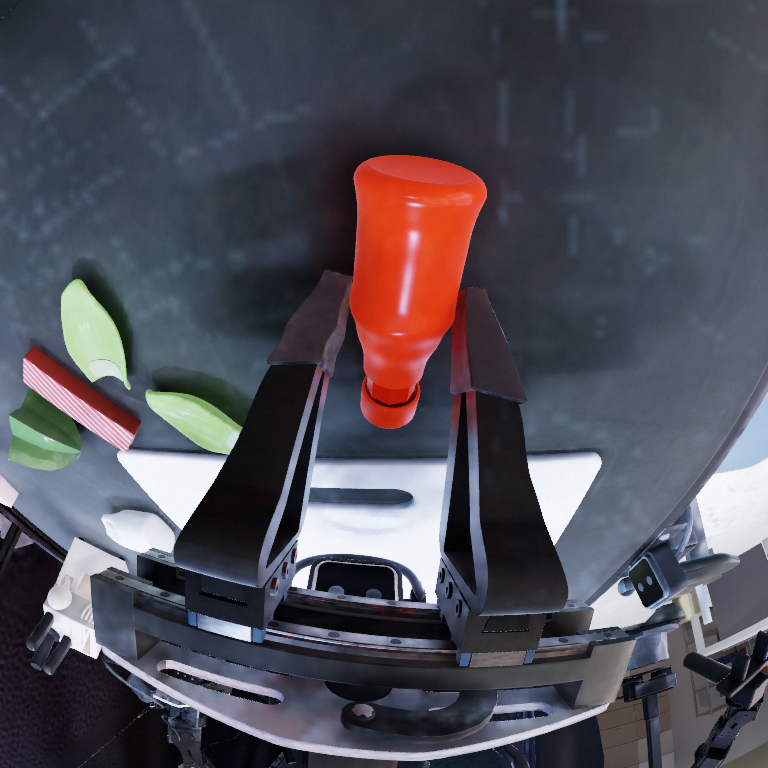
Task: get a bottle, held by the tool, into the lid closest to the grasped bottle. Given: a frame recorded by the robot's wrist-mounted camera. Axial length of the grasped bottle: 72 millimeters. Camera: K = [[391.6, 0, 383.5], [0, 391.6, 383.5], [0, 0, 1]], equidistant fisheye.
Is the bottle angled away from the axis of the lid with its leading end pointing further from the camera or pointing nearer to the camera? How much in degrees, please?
3° nearer
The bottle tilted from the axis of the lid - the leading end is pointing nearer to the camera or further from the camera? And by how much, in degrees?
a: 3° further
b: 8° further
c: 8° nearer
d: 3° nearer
d
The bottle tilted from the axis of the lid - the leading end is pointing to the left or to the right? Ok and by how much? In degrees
1° right
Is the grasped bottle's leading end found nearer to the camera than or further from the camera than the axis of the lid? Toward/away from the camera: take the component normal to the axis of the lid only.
Nearer
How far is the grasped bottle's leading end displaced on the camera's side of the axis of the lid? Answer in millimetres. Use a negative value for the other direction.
3.6
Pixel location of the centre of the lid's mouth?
(391,386)
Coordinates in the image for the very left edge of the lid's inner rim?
(366,382)
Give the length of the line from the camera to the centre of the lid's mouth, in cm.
13.5 cm
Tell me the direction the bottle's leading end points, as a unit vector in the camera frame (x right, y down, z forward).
[-0.09, 0.69, 0.72]
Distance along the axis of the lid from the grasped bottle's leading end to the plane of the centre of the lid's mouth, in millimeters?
3.8 mm
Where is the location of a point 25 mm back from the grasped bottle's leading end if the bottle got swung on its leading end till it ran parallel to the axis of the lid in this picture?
(400,331)
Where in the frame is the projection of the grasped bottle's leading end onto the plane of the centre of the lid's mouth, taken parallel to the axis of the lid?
(389,394)
